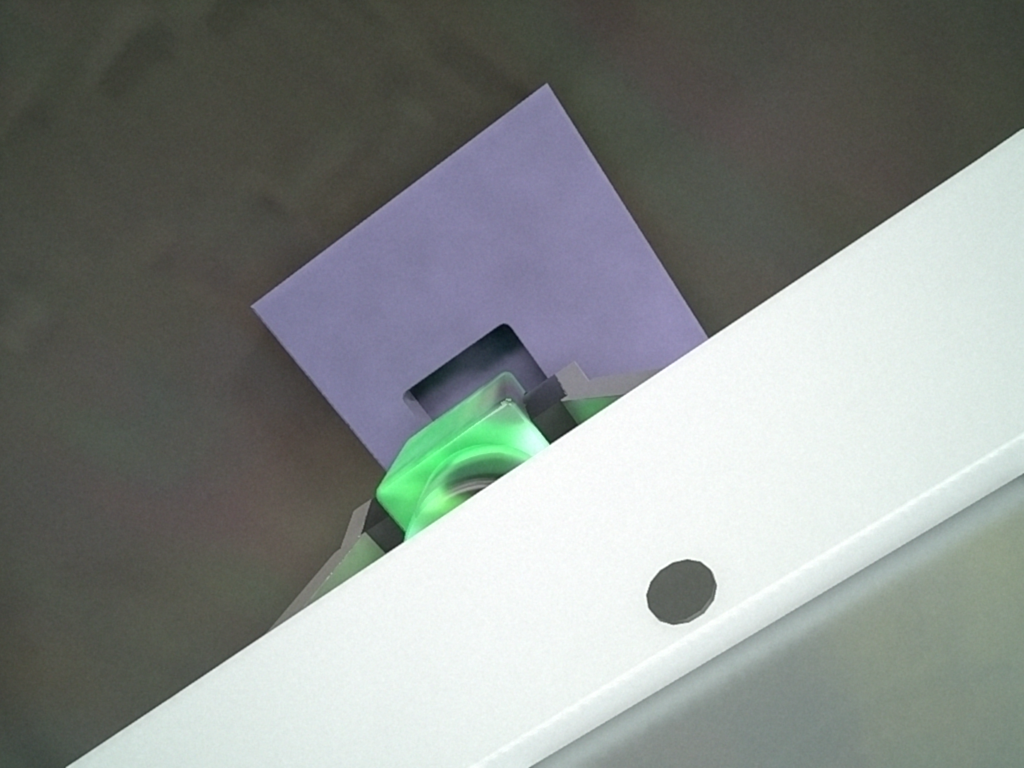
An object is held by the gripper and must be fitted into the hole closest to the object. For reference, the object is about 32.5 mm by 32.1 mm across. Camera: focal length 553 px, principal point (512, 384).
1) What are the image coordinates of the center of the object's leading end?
(494, 455)

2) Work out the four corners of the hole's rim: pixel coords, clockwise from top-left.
(399, 395), (505, 318), (580, 423), (477, 495)

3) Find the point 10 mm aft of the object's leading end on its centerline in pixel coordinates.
(493, 468)

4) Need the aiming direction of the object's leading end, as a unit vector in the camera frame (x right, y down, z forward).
[-0.02, -0.18, 0.98]

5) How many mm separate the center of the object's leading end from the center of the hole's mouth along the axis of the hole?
Unclear from nearly end-on: roughly 0 to 9 mm. A look from the side would settle it.

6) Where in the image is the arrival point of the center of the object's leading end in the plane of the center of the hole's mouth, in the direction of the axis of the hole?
(493, 448)

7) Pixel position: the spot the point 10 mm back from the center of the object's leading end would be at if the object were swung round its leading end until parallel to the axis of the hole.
(495, 469)

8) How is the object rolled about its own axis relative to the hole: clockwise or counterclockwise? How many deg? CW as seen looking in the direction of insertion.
1° counterclockwise

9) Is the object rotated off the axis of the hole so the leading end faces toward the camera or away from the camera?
away

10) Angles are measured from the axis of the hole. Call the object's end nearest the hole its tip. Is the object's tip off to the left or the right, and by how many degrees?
The right, 3°

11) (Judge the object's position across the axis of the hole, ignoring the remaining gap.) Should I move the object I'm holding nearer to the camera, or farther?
I should move it nearer.

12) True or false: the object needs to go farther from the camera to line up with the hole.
False

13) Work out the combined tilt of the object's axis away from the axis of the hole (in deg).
3
